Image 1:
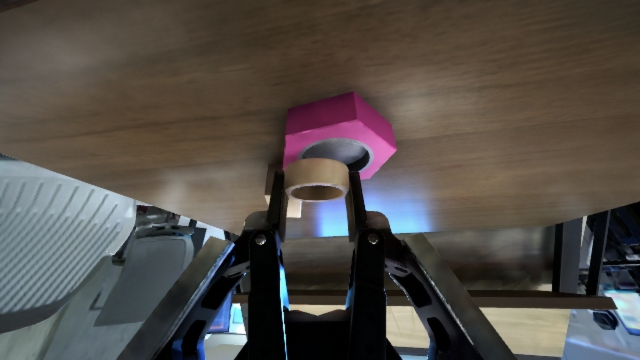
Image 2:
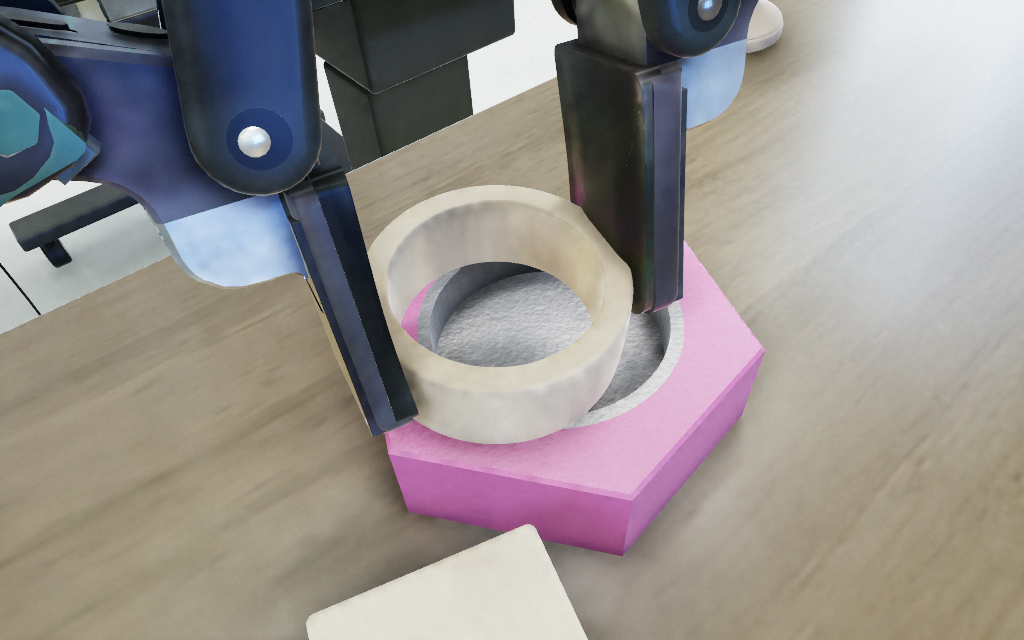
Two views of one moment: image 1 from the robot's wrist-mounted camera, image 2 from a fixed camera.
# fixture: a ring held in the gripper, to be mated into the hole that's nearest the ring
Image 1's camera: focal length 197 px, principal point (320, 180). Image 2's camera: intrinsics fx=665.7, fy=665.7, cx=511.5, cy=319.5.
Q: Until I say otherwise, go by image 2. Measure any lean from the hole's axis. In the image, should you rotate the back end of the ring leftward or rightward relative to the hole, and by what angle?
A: Leftward, 3°
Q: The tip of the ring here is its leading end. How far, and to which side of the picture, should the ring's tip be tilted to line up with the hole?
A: 3° to the right
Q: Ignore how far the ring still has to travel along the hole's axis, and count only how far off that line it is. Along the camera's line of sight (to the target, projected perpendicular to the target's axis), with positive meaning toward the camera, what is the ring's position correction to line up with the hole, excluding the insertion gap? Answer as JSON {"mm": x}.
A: {"mm": -8.5}
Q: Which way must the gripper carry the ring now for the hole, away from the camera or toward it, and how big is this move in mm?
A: Away from the camera, 8.5 mm.
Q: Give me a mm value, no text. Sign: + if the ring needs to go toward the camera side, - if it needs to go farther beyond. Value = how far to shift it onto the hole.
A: -8.5
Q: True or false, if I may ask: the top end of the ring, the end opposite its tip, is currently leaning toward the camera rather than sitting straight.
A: True
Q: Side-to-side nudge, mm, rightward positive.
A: 9.2 mm
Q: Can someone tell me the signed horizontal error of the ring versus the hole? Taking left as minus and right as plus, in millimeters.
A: -9.2 mm
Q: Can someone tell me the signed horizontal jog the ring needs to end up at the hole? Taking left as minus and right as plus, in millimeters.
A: +9.2 mm
